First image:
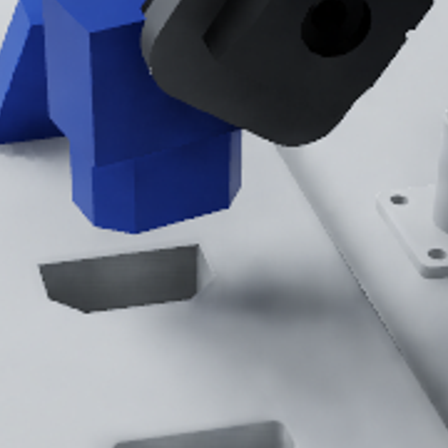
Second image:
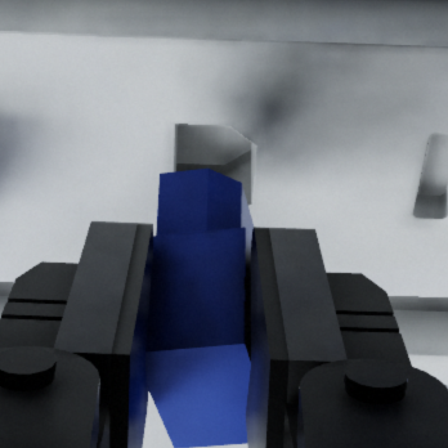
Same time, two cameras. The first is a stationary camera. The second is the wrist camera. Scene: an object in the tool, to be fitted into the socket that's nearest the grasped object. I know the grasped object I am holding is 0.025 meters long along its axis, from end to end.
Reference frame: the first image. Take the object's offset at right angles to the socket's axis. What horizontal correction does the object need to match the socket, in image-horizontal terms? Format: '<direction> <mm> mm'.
left 4 mm

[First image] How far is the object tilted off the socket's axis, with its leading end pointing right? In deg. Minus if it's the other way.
1

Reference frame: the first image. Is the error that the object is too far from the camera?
Yes

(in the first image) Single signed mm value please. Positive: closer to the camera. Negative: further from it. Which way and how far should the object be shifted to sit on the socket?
1
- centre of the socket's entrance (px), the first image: (128, 279)
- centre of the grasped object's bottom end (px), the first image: (163, 200)
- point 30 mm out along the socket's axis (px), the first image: (125, 37)
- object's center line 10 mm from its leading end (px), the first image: (162, 120)
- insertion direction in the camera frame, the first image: [0.06, 0.84, 0.54]
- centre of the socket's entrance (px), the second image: (214, 174)
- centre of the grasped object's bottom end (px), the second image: (212, 214)
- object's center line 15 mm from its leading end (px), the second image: (209, 319)
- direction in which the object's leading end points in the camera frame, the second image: [0.03, -0.74, 0.67]
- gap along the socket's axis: 10 mm
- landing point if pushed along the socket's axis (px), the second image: (213, 154)
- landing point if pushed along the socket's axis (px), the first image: (163, 273)
